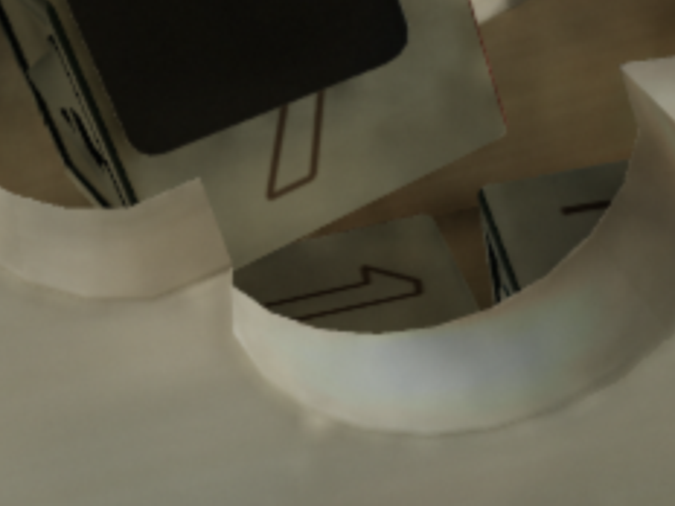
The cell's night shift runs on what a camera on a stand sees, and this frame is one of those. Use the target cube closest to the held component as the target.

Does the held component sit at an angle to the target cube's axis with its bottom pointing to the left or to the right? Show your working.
Bottom at [267, 159]
10 mm back along its center line: [233, 70]
If it were straight, that would be at [246, 65]
The difference has a component of 14.1 px to the left
At about 11.81 px/mm, that's 14.1 / 11.81 = 1.2 mm
Its top leans asin(1.2 / 10) = 7° that way, so its bottom points to the right
Answer: right
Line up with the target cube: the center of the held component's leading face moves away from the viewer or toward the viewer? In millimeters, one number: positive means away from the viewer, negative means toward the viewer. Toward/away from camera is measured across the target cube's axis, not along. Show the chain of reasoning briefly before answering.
Bottom at [267, 159], target cube at [307, 320]
Gap along the axis ≈ 18.6 mm
Pushed straight on, it lands at [303, 320]
Its miss has a component of 0.9 px away from the viewer
Scale that way ≈ 5.9 px/mm
Offset = 0.9 / 5.9 = 0.2 mm
Answer: -0.2
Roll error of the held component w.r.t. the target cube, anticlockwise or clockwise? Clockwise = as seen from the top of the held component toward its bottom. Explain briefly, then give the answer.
Across its bottom, its midline runs from [116, 236] to [422, 80]
Matched to the target cube, that would run from [107, 215] to [441, 98]
So it's rolled about 16° anticlockwise
Answer: anticlockwise
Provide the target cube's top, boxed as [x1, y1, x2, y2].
[137, 206, 521, 447]
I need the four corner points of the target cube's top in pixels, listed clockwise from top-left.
[137, 273], [431, 206], [521, 380], [168, 447]
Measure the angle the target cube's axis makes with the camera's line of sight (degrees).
55°
